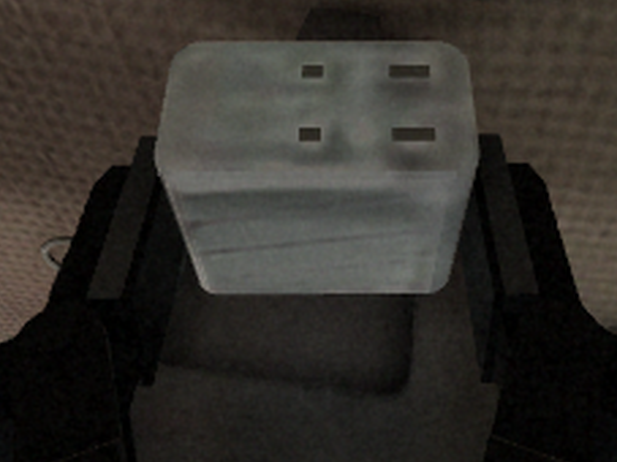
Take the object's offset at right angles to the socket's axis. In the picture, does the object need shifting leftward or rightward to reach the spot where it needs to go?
It needs shifting leftward.

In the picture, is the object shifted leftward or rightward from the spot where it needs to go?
It's shifted rightward.

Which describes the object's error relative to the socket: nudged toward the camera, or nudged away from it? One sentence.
It's nudged away from the camera.

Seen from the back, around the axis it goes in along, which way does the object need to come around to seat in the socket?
Clockwise
